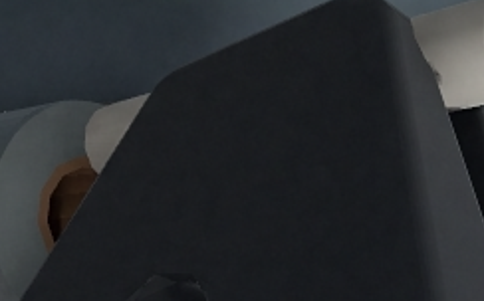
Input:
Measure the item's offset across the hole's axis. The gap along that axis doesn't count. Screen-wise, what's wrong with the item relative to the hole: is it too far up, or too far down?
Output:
It's too far up on the screen.
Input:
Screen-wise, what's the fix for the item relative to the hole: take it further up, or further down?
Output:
Take it further down on the screen.
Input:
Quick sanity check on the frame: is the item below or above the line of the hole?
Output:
Above
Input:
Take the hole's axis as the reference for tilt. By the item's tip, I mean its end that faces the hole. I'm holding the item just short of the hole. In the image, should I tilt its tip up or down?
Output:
Up
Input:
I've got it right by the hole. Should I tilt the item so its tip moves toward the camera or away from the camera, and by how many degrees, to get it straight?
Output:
Tip away from the camera, 3°
